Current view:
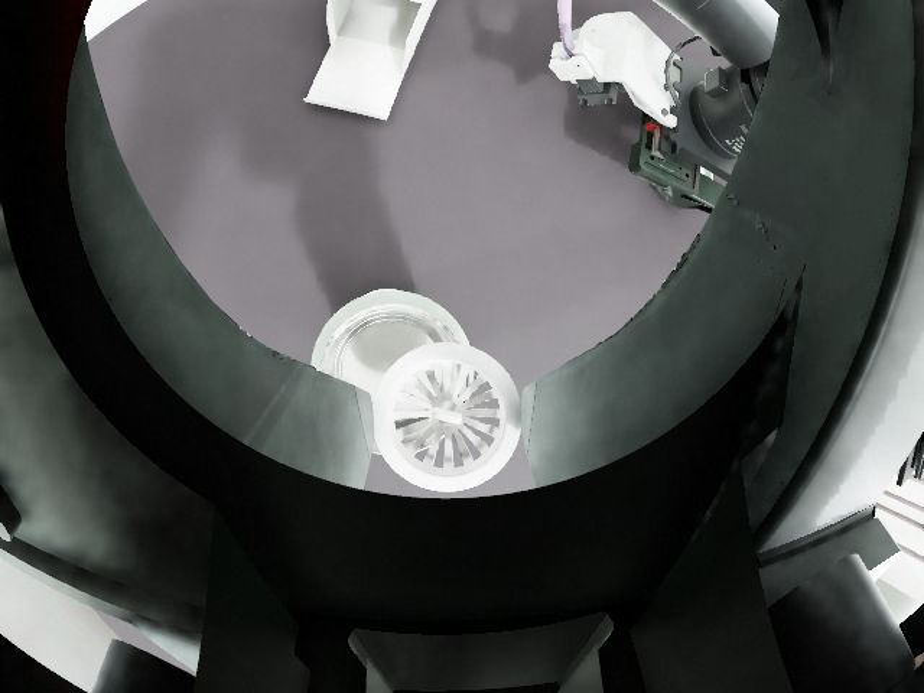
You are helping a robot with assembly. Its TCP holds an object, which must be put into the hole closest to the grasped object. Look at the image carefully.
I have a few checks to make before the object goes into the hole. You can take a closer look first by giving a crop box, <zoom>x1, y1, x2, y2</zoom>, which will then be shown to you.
<zoom>250, 120, 660, 530</zoom>
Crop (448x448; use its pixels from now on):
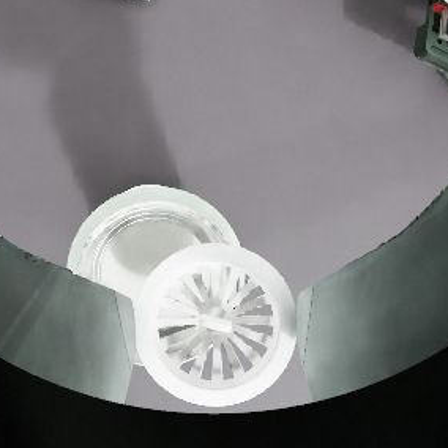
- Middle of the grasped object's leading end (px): (216, 320)
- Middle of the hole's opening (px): (157, 289)
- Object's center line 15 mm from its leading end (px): (214, 325)
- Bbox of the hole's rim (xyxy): [78, 209, 236, 363]
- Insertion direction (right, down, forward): [-0.19, -0.14, 0.97]
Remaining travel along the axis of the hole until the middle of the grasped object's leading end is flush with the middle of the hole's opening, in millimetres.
Unclear from nearly end-on: probably 0 to 12 mm. A side view would help.
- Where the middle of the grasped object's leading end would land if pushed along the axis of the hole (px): (212, 314)
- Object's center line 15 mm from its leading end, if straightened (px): (225, 337)
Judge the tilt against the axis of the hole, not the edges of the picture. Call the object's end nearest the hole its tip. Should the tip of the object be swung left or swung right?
It should be swung left.
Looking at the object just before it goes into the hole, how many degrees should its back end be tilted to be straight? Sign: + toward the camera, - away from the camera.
-15°
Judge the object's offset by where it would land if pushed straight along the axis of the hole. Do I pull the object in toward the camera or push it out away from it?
Pull it in toward the camera, 12.9 mm.
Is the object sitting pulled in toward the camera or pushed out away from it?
Pushed out away from the camera, 12.9 mm.
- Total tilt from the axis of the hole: 16°
